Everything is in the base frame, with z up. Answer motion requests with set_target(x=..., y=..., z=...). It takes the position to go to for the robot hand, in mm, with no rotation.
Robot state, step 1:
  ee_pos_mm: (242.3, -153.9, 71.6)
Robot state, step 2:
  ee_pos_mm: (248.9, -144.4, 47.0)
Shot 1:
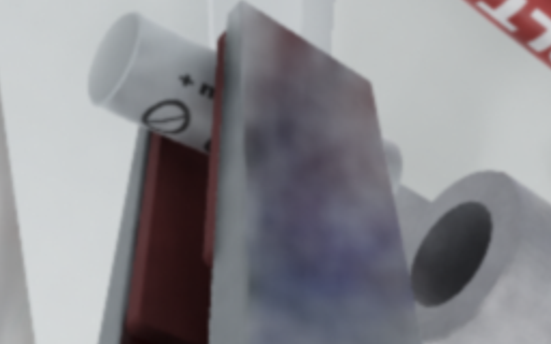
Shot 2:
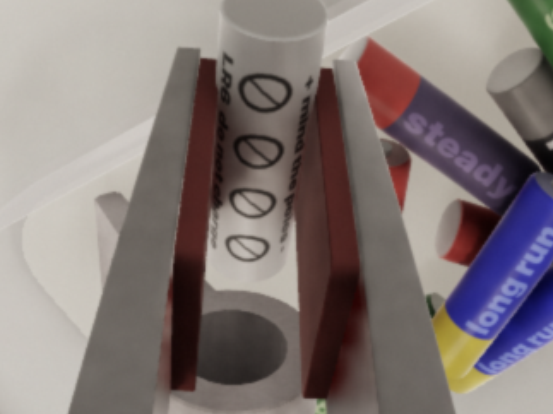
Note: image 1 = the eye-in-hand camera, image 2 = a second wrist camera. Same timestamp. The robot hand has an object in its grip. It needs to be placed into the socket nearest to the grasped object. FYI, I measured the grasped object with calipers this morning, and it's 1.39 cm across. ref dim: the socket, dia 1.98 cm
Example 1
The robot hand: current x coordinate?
248.9
